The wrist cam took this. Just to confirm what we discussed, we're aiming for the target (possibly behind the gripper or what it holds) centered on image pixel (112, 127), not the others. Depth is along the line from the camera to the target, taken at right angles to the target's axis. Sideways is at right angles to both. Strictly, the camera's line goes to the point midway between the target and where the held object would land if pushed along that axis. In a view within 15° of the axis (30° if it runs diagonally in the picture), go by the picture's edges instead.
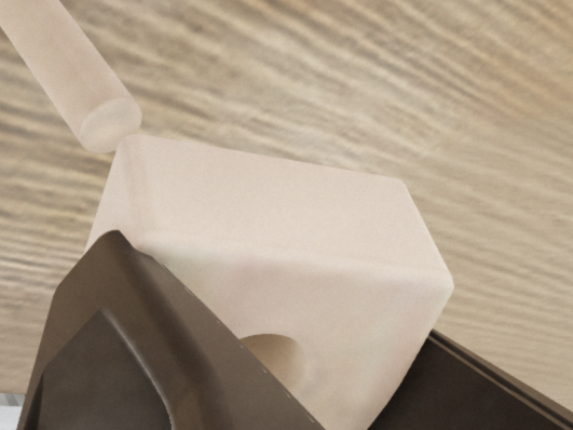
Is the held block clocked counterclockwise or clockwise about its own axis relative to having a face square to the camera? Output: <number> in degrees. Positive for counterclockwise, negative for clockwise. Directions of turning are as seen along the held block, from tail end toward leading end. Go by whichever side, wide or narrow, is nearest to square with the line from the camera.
-30
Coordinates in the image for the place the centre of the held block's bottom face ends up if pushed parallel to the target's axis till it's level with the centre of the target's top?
(99, 91)
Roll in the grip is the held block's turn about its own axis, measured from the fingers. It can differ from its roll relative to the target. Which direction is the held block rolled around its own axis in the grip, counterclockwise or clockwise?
counterclockwise
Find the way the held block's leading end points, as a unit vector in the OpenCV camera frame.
[-0.16, -0.58, 0.80]
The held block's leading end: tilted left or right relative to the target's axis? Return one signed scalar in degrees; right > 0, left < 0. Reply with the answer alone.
14
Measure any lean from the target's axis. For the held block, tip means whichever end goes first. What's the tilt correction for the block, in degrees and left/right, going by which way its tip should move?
14° left
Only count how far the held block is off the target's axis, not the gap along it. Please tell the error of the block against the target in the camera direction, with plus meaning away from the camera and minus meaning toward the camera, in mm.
-7 mm
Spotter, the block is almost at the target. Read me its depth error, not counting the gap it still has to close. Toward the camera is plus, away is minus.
+7 mm
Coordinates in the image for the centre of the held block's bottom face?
(225, 266)
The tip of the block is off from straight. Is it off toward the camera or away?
away
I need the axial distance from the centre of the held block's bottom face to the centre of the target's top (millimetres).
31 mm
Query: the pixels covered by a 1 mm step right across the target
8.0
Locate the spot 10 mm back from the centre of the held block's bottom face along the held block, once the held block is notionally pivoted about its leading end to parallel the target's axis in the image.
(276, 337)
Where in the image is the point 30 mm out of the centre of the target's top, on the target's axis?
(233, 297)
